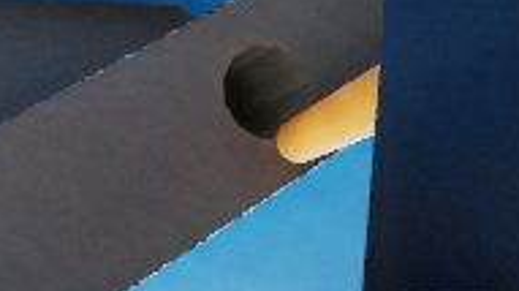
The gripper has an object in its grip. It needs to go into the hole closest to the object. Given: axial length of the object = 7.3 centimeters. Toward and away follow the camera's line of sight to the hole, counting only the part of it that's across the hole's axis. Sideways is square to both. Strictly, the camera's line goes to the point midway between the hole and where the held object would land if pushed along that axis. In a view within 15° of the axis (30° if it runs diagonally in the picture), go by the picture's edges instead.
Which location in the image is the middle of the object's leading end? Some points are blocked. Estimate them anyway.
(292, 143)

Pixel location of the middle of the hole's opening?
(267, 91)

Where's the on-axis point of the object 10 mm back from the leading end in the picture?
(351, 113)

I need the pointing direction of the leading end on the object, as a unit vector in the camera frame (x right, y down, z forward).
[-0.58, 0.35, 0.73]

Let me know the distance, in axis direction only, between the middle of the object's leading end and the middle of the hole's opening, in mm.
0.9 mm

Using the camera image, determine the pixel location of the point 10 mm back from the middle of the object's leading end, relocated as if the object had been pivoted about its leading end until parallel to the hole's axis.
(346, 117)

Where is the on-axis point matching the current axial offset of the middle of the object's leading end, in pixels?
(271, 89)

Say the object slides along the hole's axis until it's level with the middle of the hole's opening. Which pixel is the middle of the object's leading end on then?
(288, 145)

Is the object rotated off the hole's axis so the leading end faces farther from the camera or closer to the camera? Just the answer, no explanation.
closer
